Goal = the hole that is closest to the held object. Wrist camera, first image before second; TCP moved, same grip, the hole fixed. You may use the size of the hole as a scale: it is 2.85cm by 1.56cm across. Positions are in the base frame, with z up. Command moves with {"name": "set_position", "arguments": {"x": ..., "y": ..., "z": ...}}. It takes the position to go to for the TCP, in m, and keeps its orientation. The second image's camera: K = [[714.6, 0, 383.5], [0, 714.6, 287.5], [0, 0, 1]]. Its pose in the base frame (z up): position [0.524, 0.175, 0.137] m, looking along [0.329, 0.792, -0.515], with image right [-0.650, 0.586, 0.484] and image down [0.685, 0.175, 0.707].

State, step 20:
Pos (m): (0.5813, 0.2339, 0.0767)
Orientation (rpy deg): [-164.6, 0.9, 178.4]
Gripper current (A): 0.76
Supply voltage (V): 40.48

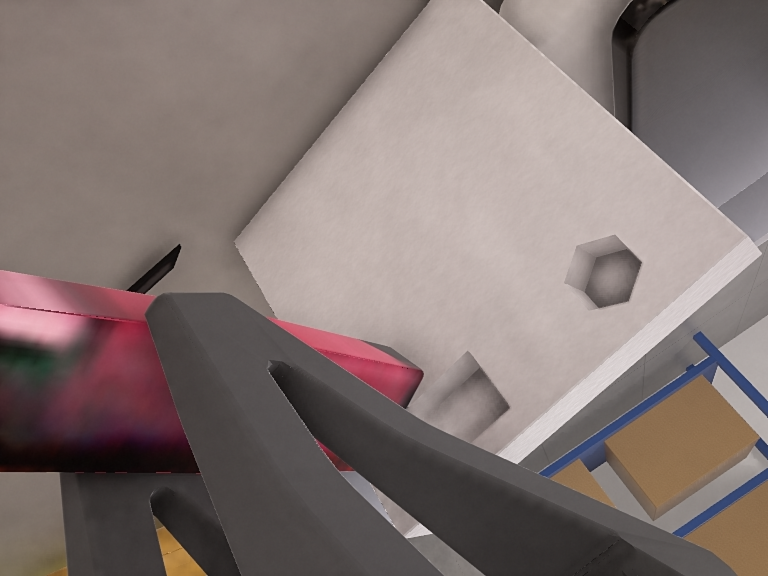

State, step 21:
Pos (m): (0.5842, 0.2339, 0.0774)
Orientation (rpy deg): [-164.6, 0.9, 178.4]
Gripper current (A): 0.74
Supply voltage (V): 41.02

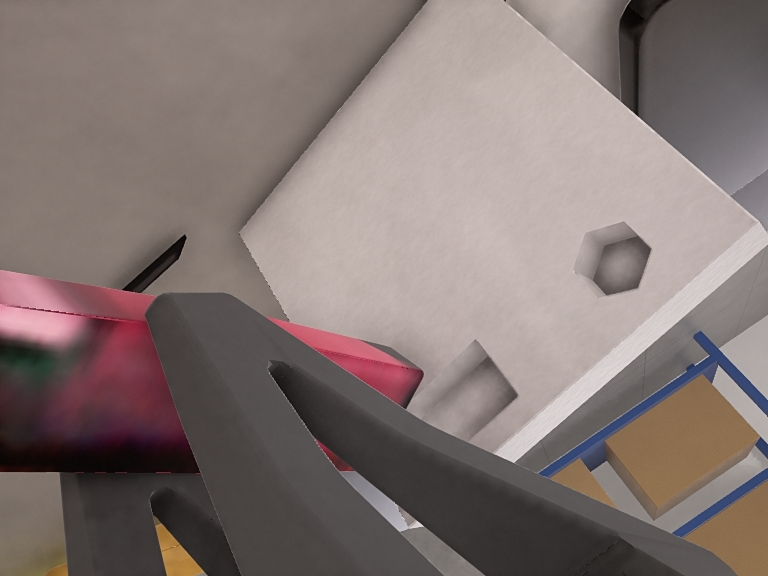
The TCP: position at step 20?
(0.5813, 0.2339, 0.0767)
